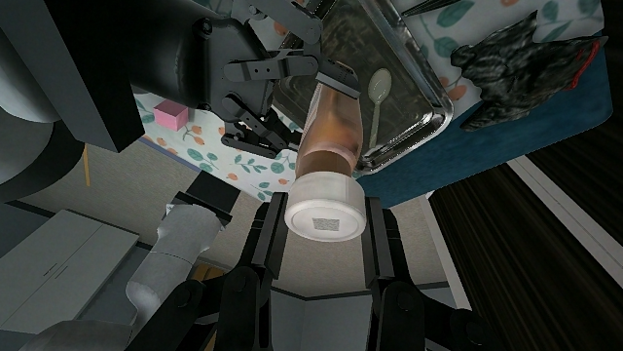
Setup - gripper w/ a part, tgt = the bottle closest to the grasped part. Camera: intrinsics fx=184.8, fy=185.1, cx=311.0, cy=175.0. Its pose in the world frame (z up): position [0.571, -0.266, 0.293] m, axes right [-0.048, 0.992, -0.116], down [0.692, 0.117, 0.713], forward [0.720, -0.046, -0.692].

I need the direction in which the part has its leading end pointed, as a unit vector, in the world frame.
[-0.03, -0.01, -1.00]
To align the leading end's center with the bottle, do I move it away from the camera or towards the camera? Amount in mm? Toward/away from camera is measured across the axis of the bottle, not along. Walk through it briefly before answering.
Leading end at (326, 196), bottle at (322, 191)
Gap along the axis ≈ 9.3 mm
Pushed straight on, it lands at (327, 183)
Its miss has a component of 8.1 px towards the camera
Scale that way ≈ 1.07 px/mm
Offset = 8.1 / 1.07 = 7.6 mm
Final answer: away, 7.6 mm
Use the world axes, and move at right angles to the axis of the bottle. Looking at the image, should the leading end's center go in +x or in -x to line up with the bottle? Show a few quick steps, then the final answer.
Move right ≈ -2.6 mm, along [-0.04, 1.00, 0.00]
Move away from the camera ≈ 7.6 mm, along [1.00, 0.04, 0.00]
x: -2.6 × -0.04 + 7.6 × 1.0 = 7.7 mm
Final answer: +x
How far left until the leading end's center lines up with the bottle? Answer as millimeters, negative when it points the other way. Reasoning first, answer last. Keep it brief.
Leading end at (326, 196), bottle at (322, 191)
Gap along the axis ≈ 9.3 mm
Pushed straight on, it lands at (327, 183)
Its miss has a component of 4.2 px right
Scale that way ≈ 1.64 px/mm
Offset = 4.2 / 1.64 = 2.6 mm
Final answer: 2.6
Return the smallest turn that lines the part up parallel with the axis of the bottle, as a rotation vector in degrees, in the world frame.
[1, -2, 0]
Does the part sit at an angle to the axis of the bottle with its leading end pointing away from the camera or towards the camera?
towards
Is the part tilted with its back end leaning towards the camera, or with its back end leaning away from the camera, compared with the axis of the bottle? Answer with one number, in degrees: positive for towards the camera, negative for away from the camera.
-2
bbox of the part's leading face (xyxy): [289, 170, 364, 215]
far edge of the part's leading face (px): (324, 215)
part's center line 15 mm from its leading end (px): (324, 220)
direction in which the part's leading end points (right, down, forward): [0.11, -0.74, 0.67]
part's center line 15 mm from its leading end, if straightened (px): (324, 219)
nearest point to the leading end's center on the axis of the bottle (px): (321, 203)
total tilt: 2°
